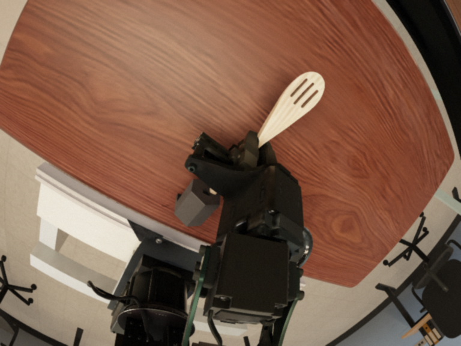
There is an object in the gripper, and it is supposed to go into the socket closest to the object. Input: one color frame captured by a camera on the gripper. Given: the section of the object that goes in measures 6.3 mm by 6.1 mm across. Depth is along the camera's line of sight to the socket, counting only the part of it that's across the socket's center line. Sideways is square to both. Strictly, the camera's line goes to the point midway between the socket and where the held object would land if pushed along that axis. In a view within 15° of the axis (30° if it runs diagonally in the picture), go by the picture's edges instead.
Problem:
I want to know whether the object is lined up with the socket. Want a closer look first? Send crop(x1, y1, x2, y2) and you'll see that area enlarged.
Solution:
crop(160, 150, 260, 250)
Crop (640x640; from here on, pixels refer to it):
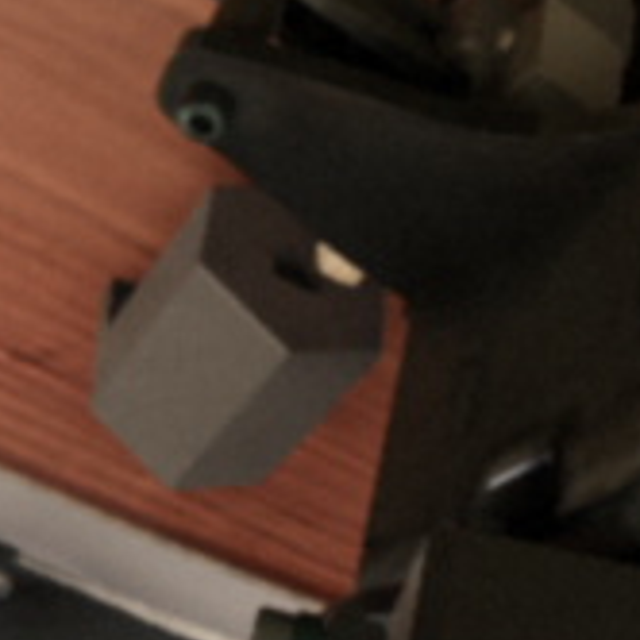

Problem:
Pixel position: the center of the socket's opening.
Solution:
[297, 267]

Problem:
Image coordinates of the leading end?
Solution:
[333, 267]

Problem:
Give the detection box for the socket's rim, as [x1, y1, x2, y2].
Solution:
[273, 239, 321, 295]

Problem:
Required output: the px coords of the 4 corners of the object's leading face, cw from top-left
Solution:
[315, 246], [348, 263], [351, 289], [317, 271]

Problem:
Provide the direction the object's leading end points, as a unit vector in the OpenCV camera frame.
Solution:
[-0.63, 0.67, 0.40]

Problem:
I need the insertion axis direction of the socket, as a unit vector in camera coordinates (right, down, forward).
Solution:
[-0.57, 0.66, 0.50]

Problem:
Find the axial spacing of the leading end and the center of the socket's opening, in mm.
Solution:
1.1

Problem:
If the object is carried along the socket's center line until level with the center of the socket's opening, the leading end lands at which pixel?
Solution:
[329, 272]

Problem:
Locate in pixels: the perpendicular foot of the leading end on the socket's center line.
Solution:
[301, 262]

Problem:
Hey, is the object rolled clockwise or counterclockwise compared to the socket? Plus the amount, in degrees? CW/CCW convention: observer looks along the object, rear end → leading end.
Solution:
Hard to tell from this view: somewhere between 14 deg clockwise and 21 deg counterclockwise. I'd look again from closer, or from another side.

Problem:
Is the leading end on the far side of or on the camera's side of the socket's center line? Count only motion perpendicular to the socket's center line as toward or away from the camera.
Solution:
Far side

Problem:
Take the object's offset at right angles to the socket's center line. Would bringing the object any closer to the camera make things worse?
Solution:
No

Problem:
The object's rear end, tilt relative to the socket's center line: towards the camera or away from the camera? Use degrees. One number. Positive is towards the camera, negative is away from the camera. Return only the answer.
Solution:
-6

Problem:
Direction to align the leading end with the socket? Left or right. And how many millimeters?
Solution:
4.1 mm left

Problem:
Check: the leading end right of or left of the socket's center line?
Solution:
Right
